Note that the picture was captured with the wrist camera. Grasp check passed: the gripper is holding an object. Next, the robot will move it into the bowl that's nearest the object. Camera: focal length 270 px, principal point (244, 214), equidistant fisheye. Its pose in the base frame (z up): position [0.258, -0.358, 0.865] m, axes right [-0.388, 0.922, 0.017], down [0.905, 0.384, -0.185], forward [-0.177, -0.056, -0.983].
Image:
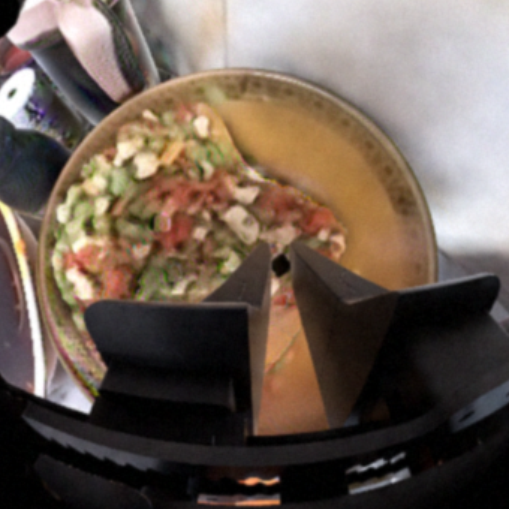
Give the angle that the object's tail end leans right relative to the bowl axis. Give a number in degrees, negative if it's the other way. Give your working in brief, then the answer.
Leading end at (278, 263)
10 mm back along its center line: (282, 267)
If it were straight, that would be at (282, 263)
The difference has a component of 0.2 px right
At about 2.52 px/mm, that's 0.2 / 2.52 = 0.1 mm
Its tail end leans asin(0.1 / 10) = 1° that way, so its leading end points left
=> +1
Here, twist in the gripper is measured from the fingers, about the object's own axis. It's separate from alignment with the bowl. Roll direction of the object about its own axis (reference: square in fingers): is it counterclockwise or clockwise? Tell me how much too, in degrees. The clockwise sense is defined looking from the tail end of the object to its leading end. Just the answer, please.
Counterclockwise, 34°
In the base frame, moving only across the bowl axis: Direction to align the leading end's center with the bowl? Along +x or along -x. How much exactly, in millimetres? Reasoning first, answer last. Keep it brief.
Move right ≈ -20.0 mm, along [-0.39, 0.92, 0.00]
Move down in the image ≈ 0.0 mm, along [0.92, 0.39, 0.00]
x: -20.0 × -0.39 + 0.0 × 0.92 = 7.8 mm
=> +x, 7.8 mm
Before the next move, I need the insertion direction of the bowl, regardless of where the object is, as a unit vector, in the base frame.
[0.00, 0.00, -1.00]
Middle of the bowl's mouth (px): (232, 264)
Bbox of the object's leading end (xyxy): [265, 250, 291, 276]
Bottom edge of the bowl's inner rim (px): (233, 457)
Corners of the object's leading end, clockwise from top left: (265, 262), (281, 250), (291, 265), (276, 276)
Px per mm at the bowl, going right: 2.3
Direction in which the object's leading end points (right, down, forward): [-0.02, 0.05, 1.00]
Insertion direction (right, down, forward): [-0.02, 0.19, 0.98]
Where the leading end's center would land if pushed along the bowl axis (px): (278, 263)
